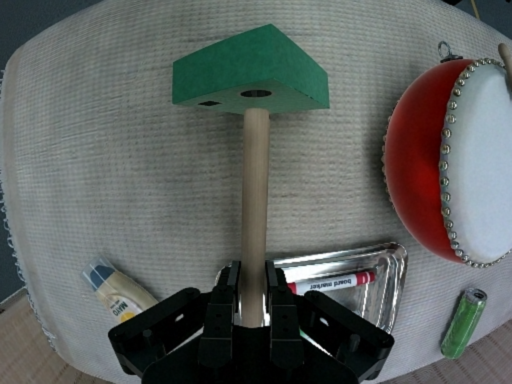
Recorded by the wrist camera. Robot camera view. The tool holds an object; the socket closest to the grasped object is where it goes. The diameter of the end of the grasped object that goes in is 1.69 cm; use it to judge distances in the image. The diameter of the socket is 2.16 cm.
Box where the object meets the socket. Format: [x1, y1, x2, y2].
[180, 70, 330, 220]
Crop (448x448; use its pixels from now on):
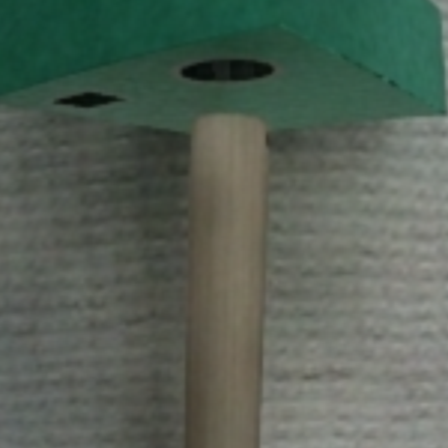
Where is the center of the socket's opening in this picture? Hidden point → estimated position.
(227, 71)
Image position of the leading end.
(230, 117)
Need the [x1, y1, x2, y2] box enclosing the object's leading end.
[192, 110, 269, 124]
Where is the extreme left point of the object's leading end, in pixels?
(192, 117)
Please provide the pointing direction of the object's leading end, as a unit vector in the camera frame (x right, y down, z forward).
[0.03, -0.98, -0.17]
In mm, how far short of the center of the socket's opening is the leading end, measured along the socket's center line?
12.9 mm
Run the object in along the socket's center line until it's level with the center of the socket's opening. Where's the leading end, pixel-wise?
(228, 60)
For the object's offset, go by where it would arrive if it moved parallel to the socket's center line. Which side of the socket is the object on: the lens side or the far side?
the lens side
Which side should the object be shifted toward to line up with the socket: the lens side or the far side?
the far side
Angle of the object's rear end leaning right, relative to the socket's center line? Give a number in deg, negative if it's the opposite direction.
-3
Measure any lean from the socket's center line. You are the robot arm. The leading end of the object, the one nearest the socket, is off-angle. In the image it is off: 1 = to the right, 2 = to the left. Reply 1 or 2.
1
